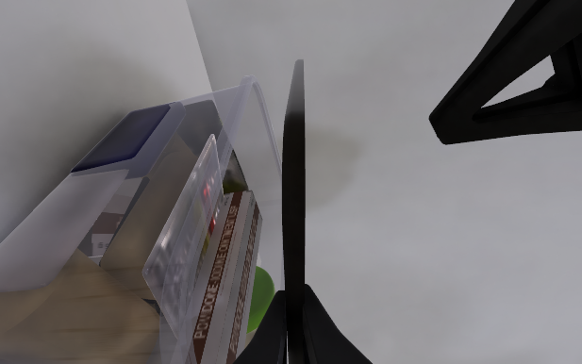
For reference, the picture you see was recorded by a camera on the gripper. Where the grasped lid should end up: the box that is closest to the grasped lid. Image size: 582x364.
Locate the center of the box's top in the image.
(268, 222)

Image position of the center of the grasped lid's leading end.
(293, 184)

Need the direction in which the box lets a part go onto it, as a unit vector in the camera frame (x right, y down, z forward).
[-0.98, 0.14, 0.13]

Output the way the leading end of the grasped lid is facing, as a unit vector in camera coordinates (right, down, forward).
[-1.00, 0.00, 0.05]

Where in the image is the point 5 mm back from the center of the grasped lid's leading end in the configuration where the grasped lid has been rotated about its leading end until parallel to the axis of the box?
(301, 183)

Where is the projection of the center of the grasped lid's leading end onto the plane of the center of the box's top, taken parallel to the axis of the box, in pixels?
(268, 188)

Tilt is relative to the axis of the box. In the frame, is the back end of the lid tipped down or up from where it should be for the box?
down

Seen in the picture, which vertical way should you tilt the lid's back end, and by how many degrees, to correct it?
Up, 7°

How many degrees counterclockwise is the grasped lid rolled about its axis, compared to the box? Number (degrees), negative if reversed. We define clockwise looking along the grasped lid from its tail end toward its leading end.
-11

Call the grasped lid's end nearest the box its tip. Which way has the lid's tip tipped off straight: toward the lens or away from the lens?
Toward the lens, by 5°.

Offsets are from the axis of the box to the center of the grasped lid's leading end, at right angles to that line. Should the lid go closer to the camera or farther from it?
Closer

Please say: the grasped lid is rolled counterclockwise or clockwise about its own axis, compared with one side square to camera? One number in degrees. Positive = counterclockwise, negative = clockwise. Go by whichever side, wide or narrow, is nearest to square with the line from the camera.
+31
